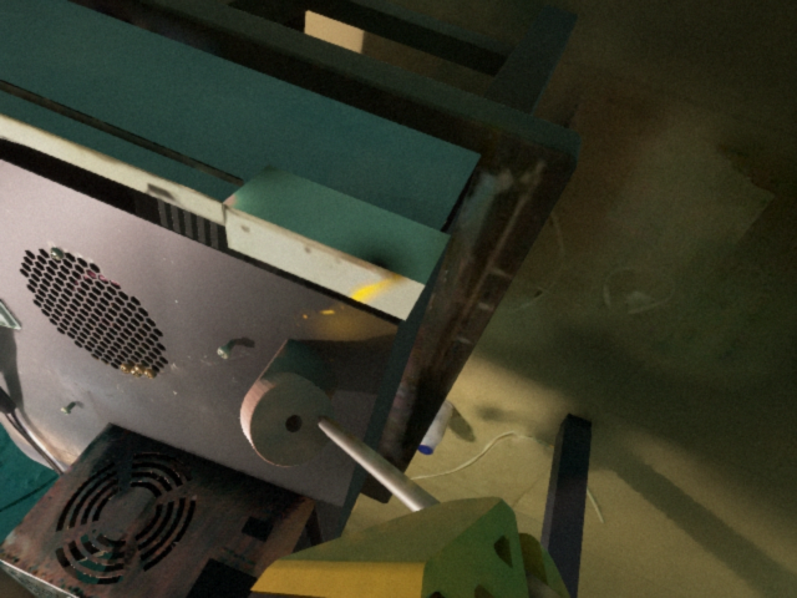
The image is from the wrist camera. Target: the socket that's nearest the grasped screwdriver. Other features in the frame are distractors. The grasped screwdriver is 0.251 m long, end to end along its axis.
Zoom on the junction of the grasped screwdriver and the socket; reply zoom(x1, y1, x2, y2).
zoom(240, 350, 370, 480)
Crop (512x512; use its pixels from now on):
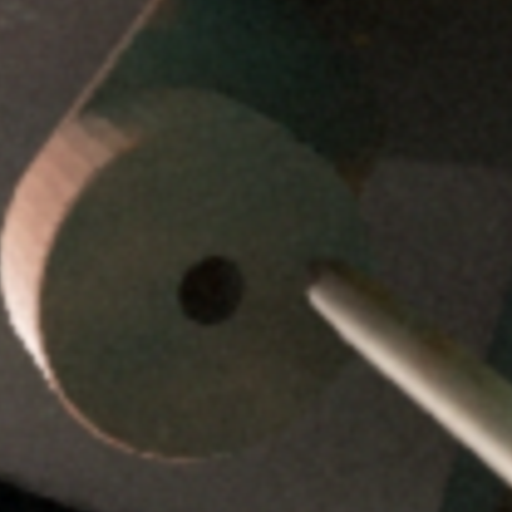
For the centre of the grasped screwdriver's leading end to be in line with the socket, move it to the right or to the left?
Left
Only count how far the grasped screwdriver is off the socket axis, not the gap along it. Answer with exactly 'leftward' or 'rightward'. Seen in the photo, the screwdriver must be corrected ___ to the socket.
leftward
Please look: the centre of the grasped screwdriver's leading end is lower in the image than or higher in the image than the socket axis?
Higher
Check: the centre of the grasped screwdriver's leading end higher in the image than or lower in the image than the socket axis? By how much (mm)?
2 mm higher
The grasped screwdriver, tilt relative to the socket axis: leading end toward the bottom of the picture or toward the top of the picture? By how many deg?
1° up
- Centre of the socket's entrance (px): (211, 290)
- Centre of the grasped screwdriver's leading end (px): (311, 266)
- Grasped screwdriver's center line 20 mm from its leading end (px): (388, 331)
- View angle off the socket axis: 21°
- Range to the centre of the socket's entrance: 18.5 cm
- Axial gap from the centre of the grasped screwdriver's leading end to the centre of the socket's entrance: 2 mm
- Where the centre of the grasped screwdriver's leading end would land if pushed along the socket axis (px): (304, 261)
